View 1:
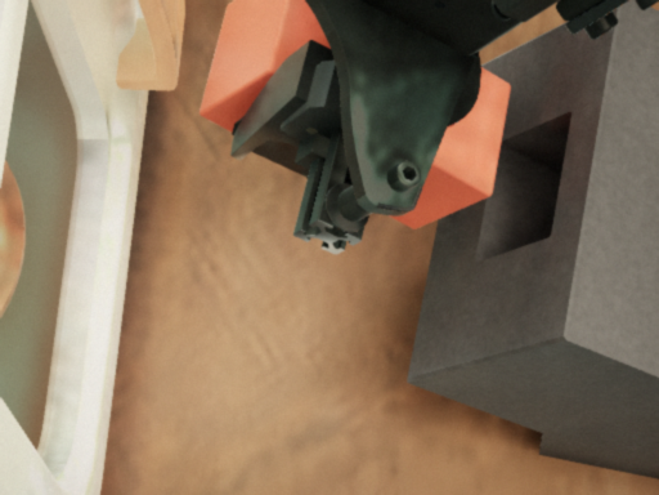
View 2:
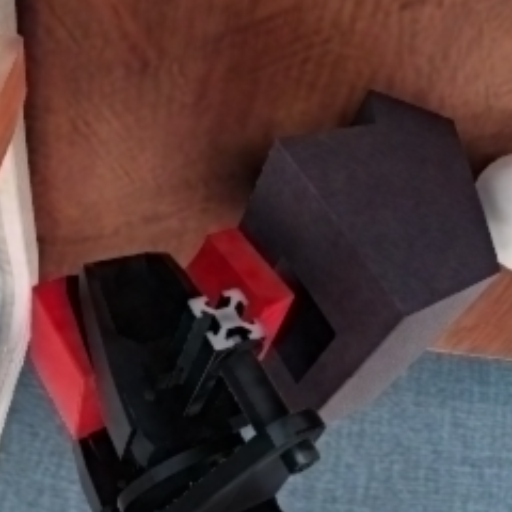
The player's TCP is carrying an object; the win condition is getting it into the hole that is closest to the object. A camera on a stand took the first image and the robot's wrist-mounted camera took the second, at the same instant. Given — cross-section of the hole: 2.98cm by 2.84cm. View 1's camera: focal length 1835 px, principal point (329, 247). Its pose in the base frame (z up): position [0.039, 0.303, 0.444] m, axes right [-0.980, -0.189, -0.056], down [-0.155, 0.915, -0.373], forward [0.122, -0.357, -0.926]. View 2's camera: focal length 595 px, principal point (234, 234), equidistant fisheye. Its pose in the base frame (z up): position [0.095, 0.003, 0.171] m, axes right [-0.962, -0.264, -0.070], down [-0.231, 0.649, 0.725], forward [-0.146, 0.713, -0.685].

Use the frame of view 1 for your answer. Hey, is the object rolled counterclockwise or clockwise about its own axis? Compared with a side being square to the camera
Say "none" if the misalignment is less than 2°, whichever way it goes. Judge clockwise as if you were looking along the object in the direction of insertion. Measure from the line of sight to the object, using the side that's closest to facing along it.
counterclockwise
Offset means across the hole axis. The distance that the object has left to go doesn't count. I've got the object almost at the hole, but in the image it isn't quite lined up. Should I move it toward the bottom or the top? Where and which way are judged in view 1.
bottom
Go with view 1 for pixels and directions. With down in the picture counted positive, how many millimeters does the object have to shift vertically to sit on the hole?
0.7 mm
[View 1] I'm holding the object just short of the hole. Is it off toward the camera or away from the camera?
It's off away from the camera.
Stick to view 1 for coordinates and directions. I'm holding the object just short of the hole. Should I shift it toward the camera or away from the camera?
I should shift it toward the camera.
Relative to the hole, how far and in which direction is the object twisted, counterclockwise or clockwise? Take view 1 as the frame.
It's twisted 6° counterclockwise.
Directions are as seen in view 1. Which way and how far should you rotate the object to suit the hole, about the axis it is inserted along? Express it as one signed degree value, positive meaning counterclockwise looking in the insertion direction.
-6°
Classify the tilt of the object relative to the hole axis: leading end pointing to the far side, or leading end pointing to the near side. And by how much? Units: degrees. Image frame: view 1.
far side, 2°
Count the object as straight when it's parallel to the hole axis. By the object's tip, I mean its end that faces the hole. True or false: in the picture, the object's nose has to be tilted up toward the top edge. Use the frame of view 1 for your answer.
True
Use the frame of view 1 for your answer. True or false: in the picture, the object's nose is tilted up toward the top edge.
False
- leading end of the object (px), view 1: (463, 158)
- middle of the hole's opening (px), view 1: (522, 188)
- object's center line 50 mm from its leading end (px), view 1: (284, 57)
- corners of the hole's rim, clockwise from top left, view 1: (496, 143), (572, 110), (550, 236), (474, 263)
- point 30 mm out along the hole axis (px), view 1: (410, 138)
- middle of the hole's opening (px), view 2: (290, 322)
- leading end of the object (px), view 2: (249, 294)
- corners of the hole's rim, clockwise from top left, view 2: (282, 253), (337, 334), (297, 384), (251, 311)
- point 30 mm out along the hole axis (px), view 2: (201, 354)
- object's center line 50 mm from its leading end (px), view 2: (89, 353)
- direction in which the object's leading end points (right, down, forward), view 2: [0.78, -0.23, 0.58]
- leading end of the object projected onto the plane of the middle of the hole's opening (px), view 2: (279, 284)
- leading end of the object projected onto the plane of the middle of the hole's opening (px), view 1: (501, 175)
